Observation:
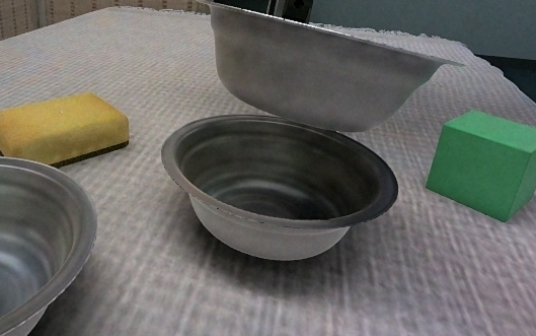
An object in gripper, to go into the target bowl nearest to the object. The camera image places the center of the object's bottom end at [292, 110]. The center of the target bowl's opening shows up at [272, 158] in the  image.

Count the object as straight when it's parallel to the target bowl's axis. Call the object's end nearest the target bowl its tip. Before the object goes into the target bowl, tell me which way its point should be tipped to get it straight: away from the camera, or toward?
Away

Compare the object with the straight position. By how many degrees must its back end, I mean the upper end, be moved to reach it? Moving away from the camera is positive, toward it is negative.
-10.6°

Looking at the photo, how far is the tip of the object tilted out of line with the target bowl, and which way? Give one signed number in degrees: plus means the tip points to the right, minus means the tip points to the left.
-8.8°

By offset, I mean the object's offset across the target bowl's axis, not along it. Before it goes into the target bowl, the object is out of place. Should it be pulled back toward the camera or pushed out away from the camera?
Pushed out

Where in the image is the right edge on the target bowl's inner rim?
[382, 177]

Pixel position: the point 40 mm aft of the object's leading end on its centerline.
[315, 38]

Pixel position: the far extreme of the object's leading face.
[291, 99]

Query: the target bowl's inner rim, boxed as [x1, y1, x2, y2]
[173, 118, 382, 219]

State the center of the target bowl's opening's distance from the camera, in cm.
27.2 cm

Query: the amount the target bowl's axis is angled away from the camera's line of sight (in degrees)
63.0°

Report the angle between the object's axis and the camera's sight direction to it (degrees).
80.2°

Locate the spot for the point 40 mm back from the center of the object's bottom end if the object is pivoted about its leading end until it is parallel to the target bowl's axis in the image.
[303, 38]

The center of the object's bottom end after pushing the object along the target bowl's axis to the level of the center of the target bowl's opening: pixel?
[284, 165]

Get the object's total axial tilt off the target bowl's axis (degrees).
13.7°
